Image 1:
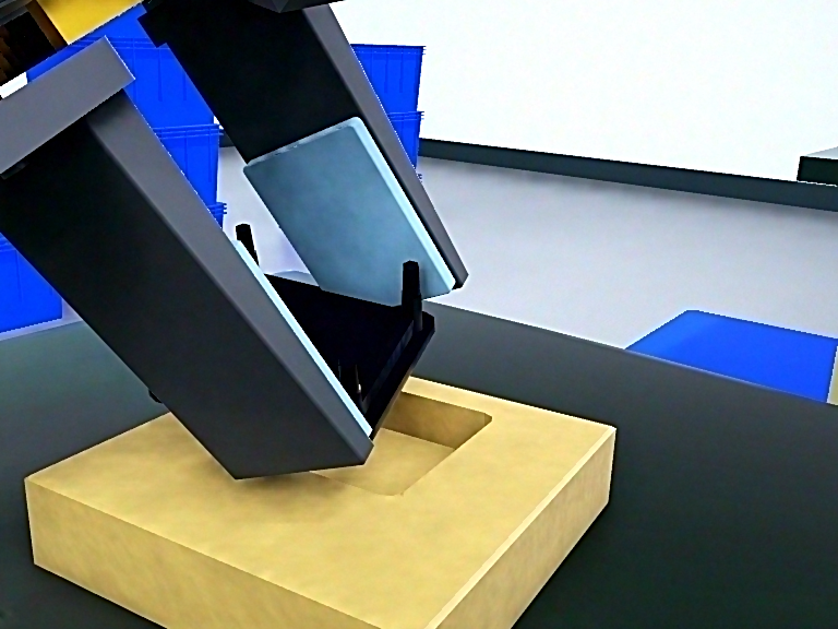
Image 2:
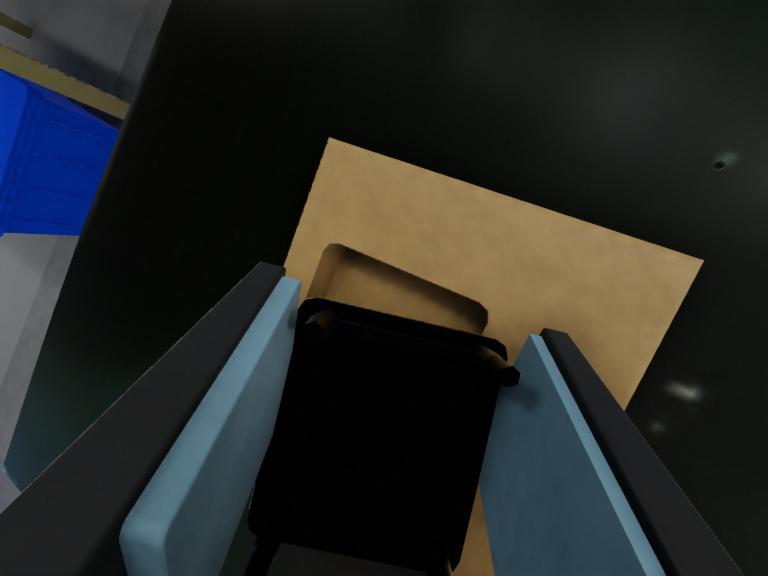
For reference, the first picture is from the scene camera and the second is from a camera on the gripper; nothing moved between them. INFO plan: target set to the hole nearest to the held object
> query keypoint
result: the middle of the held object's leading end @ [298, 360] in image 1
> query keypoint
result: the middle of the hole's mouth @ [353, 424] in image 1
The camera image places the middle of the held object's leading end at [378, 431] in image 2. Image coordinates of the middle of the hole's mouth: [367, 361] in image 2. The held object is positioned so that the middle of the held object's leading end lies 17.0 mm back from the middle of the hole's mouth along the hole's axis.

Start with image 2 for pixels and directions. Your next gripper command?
Swing the held object's rear end 22° left, pivoting on its leading end. Turn it 9° clockwise, as seen from its rear end. Shift the held object 9 mm left and 9 mm up in the image. Then slide it straight in.
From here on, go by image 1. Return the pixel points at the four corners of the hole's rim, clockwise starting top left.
[196, 434], [323, 370], [499, 416], [393, 499]
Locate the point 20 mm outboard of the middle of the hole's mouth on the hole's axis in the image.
[353, 333]
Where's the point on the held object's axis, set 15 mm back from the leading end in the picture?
[290, 299]
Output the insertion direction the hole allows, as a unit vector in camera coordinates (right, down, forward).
[-0.03, 0.95, 0.30]
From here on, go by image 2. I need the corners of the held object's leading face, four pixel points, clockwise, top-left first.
[302, 291], [508, 341], [453, 568], [245, 524]
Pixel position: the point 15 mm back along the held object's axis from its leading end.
[381, 472]
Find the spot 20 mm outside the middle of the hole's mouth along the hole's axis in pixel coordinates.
[327, 383]
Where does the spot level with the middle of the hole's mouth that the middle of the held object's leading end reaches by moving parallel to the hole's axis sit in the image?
[404, 403]
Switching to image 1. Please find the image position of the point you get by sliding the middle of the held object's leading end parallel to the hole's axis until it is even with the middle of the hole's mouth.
[299, 439]
